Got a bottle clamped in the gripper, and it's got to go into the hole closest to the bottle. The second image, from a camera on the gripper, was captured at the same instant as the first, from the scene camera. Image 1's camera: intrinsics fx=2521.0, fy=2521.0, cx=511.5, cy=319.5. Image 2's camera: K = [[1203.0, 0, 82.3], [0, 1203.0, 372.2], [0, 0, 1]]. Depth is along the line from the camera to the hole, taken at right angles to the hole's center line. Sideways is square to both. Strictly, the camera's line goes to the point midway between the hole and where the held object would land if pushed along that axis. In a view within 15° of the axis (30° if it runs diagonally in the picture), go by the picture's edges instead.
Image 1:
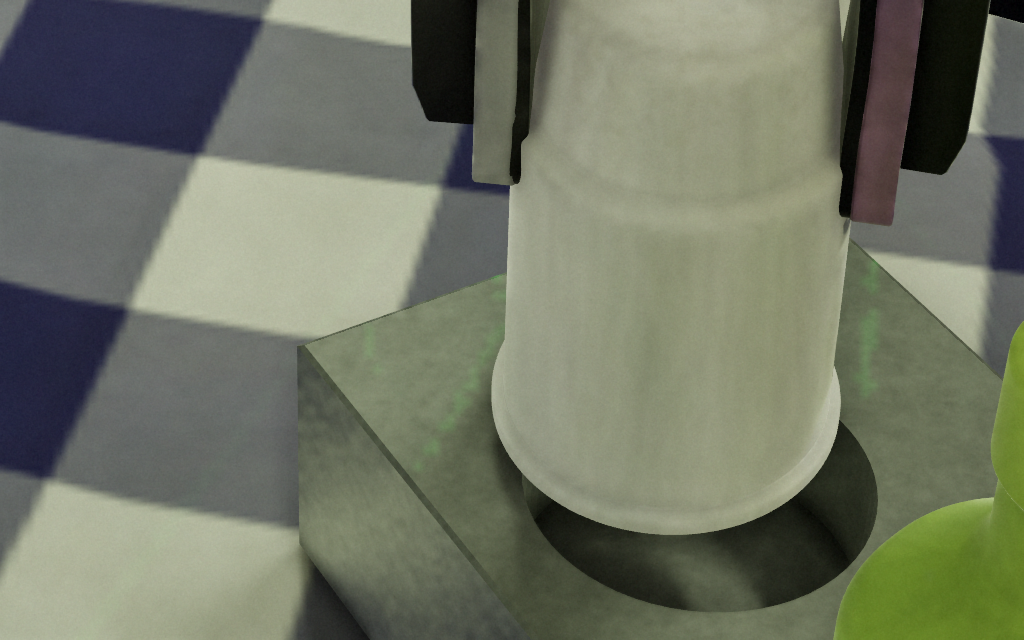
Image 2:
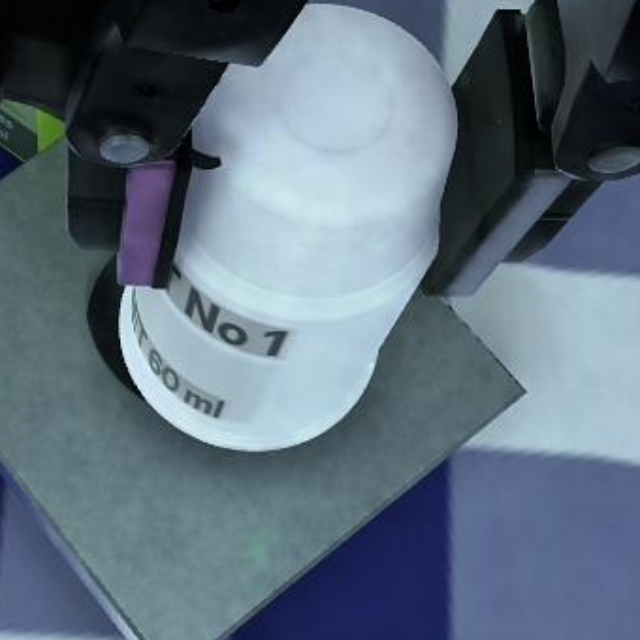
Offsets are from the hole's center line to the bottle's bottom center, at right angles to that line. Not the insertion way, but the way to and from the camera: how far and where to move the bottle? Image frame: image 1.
7.5 mm closer to the camera

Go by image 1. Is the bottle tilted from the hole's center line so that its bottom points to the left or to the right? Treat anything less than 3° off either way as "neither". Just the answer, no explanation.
neither

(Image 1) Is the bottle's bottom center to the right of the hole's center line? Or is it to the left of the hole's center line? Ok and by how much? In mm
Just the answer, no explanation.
Left, 5.6 mm

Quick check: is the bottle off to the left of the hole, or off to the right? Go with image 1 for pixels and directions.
It's off to the left.

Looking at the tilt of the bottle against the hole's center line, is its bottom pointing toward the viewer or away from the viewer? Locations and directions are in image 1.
Away

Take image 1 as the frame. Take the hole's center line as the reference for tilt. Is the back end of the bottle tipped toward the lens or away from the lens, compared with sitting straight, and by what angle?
Toward the lens, 6°
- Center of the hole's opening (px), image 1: (699, 480)
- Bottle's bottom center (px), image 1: (664, 400)
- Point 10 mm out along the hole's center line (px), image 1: (707, 422)
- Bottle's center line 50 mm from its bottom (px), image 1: (687, 107)
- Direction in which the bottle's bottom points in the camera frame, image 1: [-0.01, 0.68, 0.73]
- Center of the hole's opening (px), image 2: (211, 296)
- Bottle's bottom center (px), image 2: (247, 328)
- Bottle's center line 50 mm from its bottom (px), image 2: (302, 183)
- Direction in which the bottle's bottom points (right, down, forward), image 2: [-0.02, 0.35, 0.94]
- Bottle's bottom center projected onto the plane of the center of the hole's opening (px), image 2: (243, 338)
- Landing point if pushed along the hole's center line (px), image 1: (660, 434)

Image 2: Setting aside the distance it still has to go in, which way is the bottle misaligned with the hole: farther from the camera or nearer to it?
Nearer

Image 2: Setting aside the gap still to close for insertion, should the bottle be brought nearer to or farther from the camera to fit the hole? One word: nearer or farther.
farther
